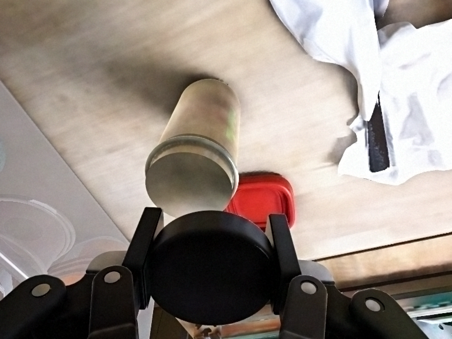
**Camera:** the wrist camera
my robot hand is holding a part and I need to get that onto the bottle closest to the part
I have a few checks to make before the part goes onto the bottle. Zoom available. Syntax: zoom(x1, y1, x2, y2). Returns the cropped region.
zoom(120, 109, 350, 339)
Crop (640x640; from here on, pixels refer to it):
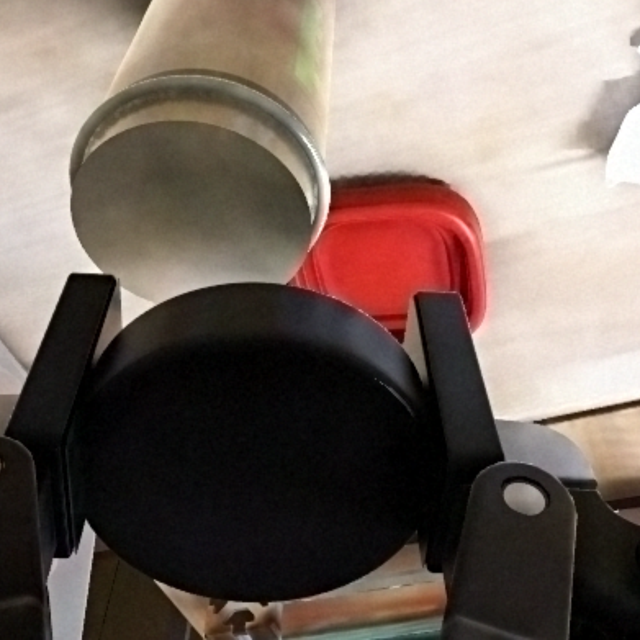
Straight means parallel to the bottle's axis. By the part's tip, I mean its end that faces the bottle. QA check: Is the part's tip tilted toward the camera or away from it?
The tip is tilted 9° away from the camera.
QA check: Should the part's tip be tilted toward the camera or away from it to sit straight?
The tip should be tilted 9° toward the camera.
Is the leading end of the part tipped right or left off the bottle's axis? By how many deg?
Left, 2°
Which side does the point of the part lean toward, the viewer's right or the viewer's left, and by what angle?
The viewer's left, 2°
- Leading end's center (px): [256, 422]
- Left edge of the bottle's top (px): [69, 200]
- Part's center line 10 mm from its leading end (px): [253, 474]
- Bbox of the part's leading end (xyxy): [86, 280, 427, 541]
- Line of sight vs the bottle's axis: 40°
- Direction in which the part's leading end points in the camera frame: [0.00, -0.45, 0.89]
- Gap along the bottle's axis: 42.0 mm
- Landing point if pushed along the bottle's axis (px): [280, 239]
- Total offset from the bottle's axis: 16.7 mm
